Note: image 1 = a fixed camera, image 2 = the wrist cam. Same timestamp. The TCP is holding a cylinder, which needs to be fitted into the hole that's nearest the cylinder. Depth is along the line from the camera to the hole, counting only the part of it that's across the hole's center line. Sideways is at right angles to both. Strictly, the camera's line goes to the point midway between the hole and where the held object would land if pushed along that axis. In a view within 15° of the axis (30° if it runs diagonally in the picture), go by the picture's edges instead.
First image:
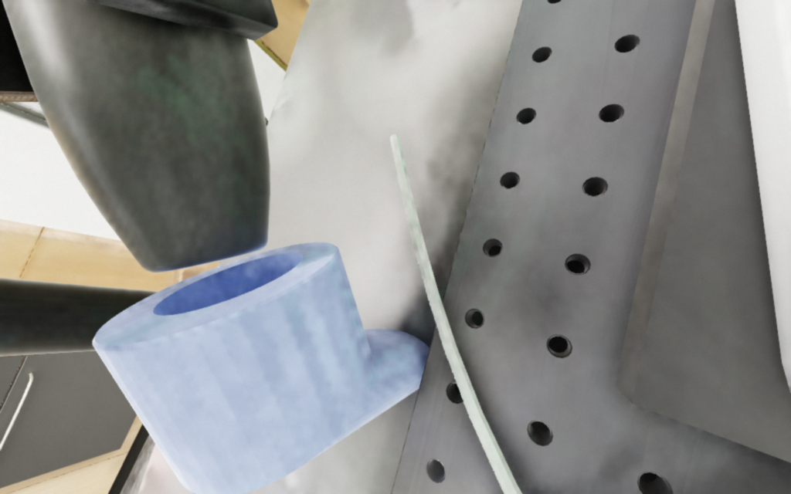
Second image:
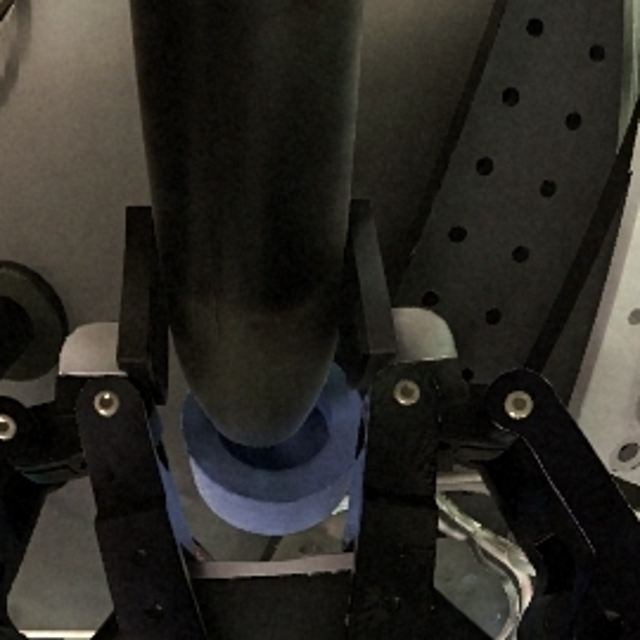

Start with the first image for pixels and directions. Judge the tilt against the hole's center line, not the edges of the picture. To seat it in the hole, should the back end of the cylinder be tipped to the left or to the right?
left
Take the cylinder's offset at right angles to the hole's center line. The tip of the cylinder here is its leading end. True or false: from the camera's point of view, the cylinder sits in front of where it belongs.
False
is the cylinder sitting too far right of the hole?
no
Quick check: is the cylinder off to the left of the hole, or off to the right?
It's off to the left.
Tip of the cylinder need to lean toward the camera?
No
